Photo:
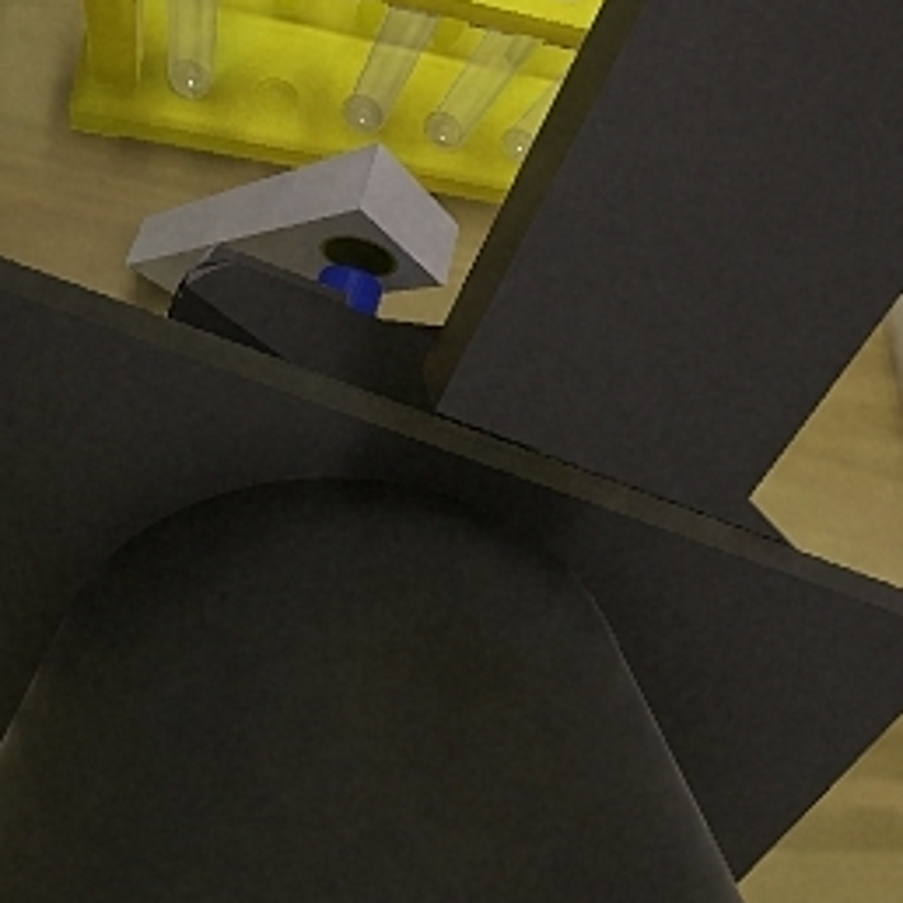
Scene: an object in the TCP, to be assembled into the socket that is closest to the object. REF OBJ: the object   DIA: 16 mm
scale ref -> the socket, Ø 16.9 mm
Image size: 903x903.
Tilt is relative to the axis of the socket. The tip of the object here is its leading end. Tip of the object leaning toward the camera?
Yes
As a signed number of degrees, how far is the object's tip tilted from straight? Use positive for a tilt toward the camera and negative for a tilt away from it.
+5°
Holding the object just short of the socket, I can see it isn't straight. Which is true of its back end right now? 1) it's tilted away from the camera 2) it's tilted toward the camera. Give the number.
1
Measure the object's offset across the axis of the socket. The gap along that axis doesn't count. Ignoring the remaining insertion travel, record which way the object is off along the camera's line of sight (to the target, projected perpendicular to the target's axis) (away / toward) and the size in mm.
Away, 4.3 mm
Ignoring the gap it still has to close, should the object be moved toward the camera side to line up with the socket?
Yes
